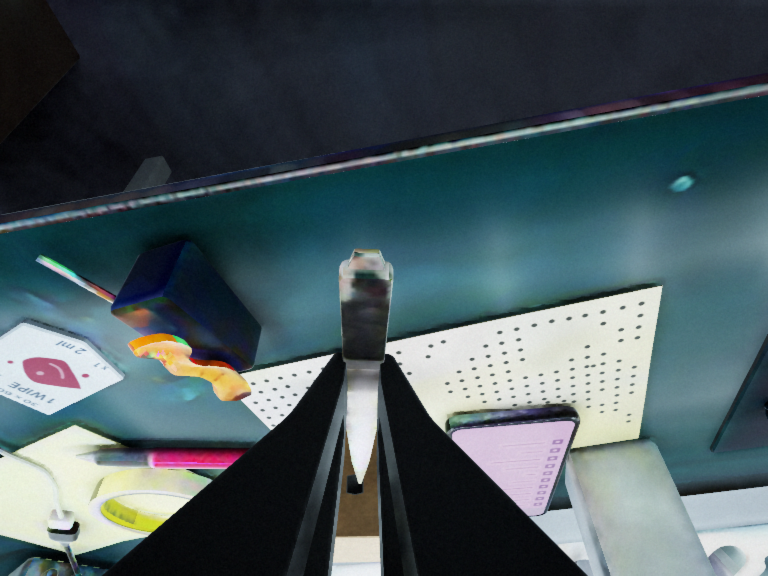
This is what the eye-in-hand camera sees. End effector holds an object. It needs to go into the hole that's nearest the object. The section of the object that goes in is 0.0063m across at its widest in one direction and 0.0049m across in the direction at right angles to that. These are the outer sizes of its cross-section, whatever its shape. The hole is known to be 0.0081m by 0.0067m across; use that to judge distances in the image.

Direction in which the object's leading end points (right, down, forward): [-0.05, 0.59, 0.81]
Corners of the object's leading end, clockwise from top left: (358, 467), (362, 467), (361, 483), (358, 483)
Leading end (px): (360, 475)
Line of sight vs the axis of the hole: 23°
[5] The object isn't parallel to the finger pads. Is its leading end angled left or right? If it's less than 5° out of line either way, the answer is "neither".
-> neither
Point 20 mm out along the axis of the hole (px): (355, 463)
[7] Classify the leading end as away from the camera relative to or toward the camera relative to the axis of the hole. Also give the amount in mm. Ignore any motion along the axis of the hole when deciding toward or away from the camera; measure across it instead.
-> 1.5 mm toward
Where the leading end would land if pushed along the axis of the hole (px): (359, 487)
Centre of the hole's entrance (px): (355, 484)
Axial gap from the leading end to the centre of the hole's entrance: 12.2 mm
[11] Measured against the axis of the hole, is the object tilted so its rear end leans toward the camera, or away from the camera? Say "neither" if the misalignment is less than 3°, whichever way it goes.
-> Toward
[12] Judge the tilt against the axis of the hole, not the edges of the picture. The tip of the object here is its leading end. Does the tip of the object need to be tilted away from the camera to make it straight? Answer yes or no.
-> no
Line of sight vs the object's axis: 14°
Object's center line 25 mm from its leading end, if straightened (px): (361, 446)
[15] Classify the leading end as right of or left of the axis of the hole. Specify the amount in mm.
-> 2.0 mm right
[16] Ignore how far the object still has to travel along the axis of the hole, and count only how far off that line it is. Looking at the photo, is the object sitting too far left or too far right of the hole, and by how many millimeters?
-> Too far right, 2.0 mm
